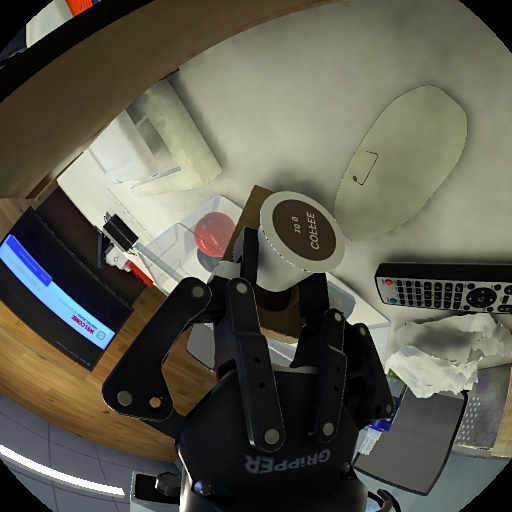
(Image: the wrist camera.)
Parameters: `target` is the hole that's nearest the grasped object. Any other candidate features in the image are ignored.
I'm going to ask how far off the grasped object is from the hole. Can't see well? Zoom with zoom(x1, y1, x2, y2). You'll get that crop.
zoom(200, 200, 330, 330)
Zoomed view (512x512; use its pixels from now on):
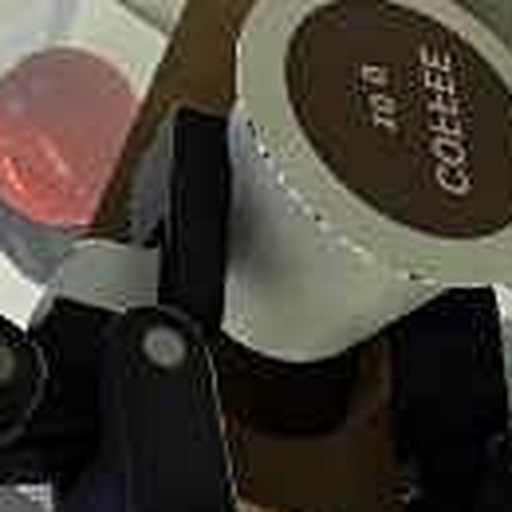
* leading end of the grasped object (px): [282, 260]
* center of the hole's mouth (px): [293, 318]
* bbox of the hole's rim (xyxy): [172, 208, 406, 438]
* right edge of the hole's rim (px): [406, 324]
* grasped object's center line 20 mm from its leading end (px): [335, 202]
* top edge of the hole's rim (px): [289, 208]
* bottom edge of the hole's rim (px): [296, 438]
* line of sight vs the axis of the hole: 23 degrees
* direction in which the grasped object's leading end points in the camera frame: [-0.35, 0.48, 0.81]
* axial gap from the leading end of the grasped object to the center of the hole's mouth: 8 mm

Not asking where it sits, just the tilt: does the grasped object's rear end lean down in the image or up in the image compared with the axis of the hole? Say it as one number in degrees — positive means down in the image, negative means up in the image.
-6

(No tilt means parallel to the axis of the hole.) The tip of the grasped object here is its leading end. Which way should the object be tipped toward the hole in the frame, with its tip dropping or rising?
rising

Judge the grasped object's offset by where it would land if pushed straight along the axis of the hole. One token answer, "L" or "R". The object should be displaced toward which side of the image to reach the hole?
R

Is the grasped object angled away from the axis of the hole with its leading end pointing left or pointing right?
left

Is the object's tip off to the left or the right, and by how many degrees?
The left, 10°

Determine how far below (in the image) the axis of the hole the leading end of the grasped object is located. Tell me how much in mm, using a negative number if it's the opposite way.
-8

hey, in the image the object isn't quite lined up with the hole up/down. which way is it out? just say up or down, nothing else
up
